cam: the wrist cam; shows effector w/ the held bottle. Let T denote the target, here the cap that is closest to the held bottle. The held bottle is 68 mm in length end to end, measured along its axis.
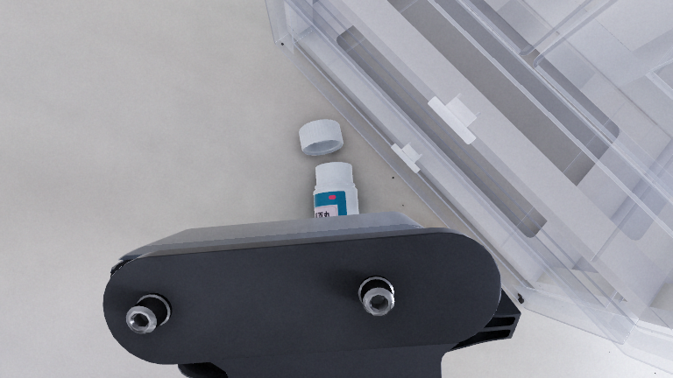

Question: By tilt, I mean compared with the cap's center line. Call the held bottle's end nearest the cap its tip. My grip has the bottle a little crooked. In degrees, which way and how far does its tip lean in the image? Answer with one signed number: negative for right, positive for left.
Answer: -7°

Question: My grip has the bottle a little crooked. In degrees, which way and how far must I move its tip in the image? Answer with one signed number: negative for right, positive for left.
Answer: 7°

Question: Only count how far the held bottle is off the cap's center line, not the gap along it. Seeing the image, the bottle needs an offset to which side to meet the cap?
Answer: The left

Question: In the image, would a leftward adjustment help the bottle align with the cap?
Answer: Yes
